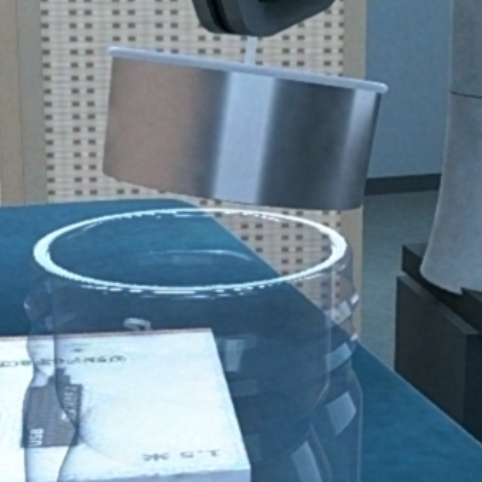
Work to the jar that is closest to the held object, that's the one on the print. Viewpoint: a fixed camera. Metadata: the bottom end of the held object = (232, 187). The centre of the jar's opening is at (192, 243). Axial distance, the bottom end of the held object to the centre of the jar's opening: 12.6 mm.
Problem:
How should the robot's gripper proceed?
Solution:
Tilt the held object's top 8 degrees to the left and 6 degrees toward the viewer, pivoting on its bottom. Shift the held object 0.0076 m to the left and 0.0078 m away from the viewer. Then guide it straight in.
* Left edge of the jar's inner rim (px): (49, 245)
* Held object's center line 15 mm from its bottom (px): (243, 105)
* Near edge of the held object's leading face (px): (237, 203)
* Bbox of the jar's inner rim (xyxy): [48, 211, 334, 285]
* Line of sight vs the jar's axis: 75 degrees
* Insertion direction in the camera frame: [0.00, 0.98, 0.18]
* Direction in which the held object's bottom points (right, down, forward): [-0.13, 0.99, 0.08]
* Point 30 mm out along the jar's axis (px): (190, 87)
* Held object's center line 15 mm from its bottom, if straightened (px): (231, 105)
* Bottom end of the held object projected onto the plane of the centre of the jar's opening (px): (232, 253)
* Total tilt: 10 degrees
